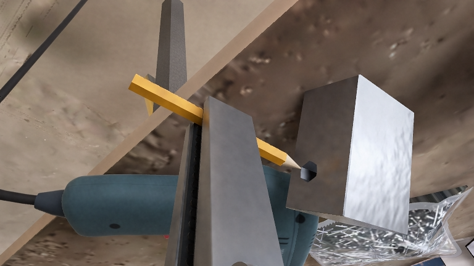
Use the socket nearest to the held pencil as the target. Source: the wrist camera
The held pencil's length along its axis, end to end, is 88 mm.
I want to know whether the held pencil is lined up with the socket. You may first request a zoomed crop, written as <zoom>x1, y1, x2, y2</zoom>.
<zoom>230, 140, 330, 240</zoom>
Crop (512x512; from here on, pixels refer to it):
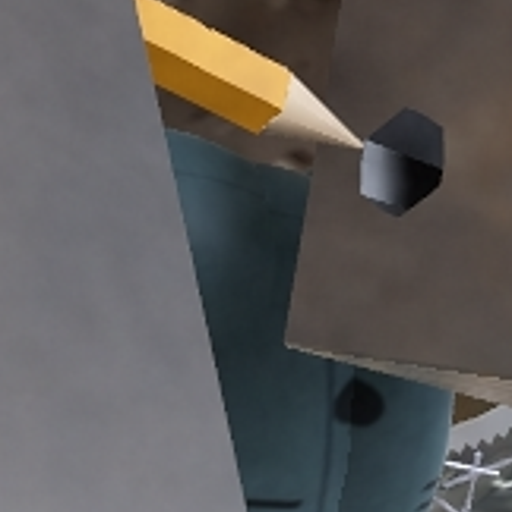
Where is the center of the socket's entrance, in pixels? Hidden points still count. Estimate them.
[401, 161]
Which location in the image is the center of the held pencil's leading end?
[360, 146]
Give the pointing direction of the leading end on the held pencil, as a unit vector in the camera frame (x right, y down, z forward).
[0.83, 0.43, 0.35]
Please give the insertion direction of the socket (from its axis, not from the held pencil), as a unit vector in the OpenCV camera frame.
[0.81, 0.32, 0.50]
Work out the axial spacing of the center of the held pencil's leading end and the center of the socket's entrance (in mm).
4.2 mm
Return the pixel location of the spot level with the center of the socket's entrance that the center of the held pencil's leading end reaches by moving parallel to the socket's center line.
[390, 157]
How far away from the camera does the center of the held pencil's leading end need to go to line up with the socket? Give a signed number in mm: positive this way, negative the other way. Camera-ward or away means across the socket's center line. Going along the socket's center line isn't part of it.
-1.6
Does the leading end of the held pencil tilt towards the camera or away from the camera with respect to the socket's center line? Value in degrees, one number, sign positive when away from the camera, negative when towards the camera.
-8.8
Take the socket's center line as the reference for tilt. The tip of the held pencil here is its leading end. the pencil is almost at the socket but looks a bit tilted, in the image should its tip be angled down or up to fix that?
its tip should be angled up.
